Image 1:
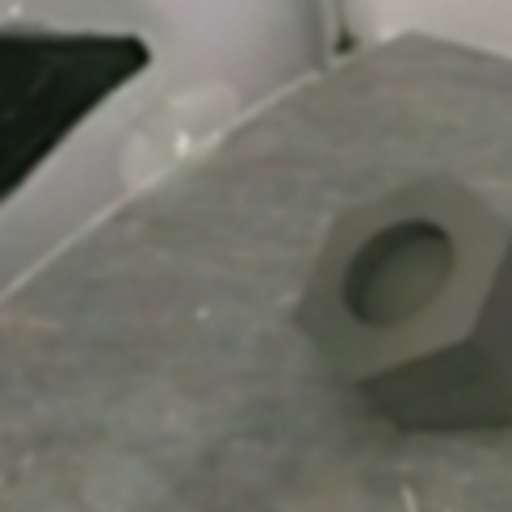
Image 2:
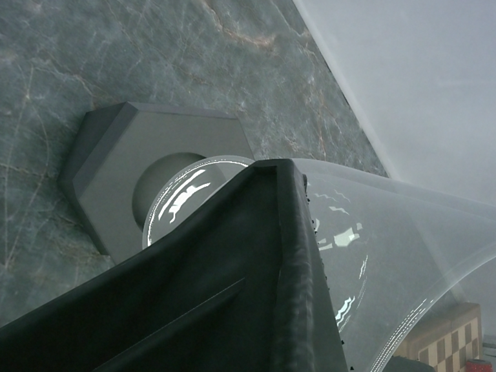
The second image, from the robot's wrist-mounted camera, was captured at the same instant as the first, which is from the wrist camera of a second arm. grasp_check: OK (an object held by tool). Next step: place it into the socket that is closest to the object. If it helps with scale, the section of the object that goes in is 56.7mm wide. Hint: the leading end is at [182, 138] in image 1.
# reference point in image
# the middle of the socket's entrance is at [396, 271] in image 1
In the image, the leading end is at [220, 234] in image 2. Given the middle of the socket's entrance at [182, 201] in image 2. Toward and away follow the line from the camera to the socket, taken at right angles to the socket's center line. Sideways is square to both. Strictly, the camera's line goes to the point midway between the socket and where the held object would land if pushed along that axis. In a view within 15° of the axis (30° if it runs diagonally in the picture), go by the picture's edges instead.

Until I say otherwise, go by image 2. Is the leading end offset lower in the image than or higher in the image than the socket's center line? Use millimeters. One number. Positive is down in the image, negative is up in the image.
-27.5

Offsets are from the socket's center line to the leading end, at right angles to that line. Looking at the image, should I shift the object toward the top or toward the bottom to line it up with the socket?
Shift it toward the bottom of the image.

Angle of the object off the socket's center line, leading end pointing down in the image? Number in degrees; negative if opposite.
4

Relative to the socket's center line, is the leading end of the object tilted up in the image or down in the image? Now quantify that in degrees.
4° down

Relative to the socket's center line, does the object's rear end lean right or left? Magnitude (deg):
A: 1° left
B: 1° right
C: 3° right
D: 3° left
C

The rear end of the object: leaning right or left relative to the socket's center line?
Right

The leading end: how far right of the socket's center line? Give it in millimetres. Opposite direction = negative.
-17.6

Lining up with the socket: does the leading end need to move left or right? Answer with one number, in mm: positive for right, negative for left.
17.6
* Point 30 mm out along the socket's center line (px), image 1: [360, 245]
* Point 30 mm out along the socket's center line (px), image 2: [196, 216]
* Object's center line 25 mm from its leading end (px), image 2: [251, 257]
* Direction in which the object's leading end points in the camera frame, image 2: [-0.43, -0.19, 0.88]
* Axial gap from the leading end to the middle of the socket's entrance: 123.7 mm
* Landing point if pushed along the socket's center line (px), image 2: [150, 159]
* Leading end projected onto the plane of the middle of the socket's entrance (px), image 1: [353, 249]
